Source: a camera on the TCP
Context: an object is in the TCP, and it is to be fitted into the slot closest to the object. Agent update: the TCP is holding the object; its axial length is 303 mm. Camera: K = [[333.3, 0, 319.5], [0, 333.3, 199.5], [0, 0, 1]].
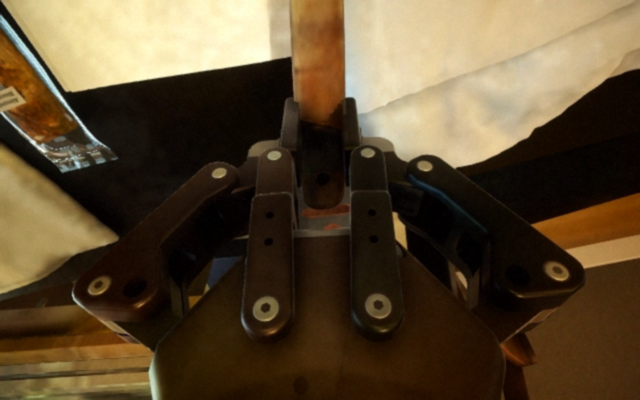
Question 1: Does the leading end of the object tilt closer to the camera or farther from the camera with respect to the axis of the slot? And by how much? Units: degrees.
Closer, 1°

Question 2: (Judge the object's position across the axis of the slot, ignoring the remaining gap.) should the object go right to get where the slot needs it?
yes

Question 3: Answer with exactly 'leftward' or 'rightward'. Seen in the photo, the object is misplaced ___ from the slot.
leftward

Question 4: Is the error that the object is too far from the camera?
Yes
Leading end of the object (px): [323, 205]
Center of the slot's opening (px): [328, 210]
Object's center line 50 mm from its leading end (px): [320, 123]
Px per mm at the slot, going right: 1.8
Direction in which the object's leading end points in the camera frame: [0.04, 0.78, 0.62]
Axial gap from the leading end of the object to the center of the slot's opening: 0.14 cm
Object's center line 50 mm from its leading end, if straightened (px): [320, 124]
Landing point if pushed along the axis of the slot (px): [323, 207]
